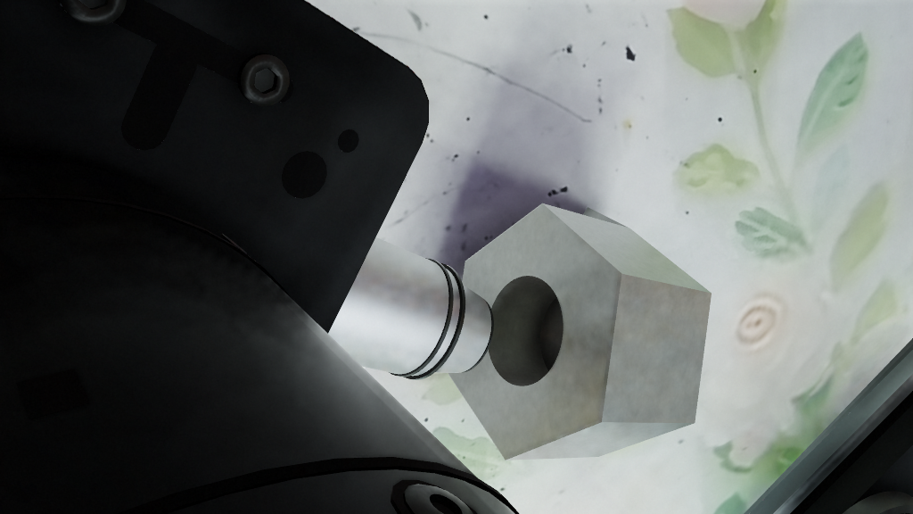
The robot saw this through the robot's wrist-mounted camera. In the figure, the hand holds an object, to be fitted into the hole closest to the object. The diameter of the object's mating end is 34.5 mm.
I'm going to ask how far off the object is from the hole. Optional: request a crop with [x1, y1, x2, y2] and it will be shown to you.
[240, 124, 630, 514]
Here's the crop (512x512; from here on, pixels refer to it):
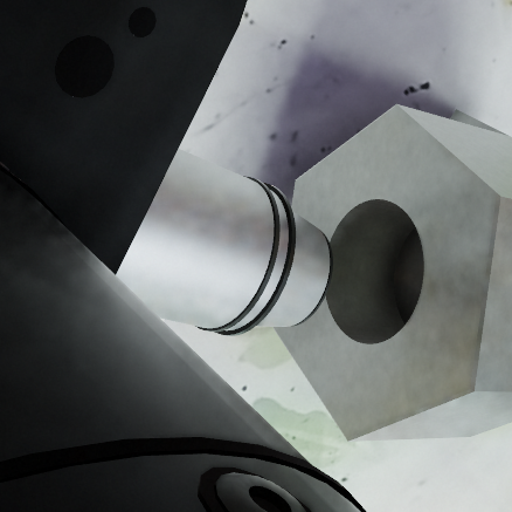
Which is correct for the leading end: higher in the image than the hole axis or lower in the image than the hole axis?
Lower
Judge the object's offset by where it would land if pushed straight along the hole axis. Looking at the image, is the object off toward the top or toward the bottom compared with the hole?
It's off toward the bottom of the image.
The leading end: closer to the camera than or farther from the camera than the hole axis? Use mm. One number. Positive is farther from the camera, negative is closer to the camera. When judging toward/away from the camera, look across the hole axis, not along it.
+2
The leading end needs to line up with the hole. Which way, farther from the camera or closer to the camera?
Closer
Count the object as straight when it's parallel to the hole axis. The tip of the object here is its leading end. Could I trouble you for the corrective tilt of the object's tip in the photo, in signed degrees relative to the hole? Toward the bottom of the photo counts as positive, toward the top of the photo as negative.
-9°
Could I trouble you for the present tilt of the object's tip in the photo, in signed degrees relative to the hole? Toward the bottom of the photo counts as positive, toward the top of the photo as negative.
+9°
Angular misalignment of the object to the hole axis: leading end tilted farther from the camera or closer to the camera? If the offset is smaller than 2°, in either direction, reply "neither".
neither
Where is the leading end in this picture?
[297, 275]
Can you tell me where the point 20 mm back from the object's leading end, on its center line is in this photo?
[230, 253]
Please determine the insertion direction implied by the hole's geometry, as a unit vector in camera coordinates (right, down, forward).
[0.79, 0.15, 0.60]
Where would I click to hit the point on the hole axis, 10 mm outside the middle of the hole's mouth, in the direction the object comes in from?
[340, 267]
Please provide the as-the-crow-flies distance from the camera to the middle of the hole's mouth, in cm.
21.7 cm
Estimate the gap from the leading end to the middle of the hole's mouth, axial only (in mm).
21
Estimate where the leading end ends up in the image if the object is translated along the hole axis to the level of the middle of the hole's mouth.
[362, 282]
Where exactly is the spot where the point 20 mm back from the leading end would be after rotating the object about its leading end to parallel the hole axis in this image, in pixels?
[226, 267]
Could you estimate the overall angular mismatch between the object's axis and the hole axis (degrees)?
9
